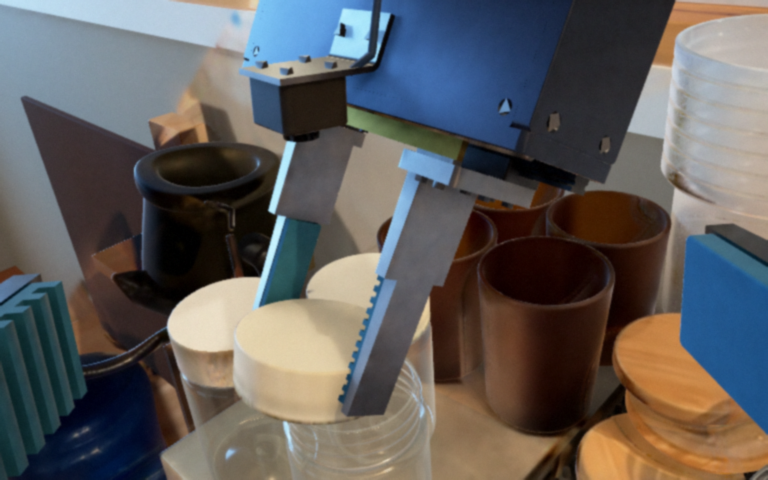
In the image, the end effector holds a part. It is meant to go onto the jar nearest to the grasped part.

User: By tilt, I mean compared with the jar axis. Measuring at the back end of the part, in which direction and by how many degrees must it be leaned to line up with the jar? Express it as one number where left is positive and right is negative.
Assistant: +10.9°
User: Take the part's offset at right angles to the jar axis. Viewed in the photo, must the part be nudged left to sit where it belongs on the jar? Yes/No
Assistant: No
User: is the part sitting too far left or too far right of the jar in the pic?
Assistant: too far left
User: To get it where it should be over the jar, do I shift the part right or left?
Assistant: right
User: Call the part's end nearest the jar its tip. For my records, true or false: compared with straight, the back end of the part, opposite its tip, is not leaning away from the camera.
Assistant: False
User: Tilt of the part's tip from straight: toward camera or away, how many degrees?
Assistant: Toward, 9.5°
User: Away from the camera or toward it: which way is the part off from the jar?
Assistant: toward
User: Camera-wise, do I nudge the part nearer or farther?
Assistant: farther
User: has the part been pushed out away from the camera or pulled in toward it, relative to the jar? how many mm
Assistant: pulled in toward the camera, 9.4 mm
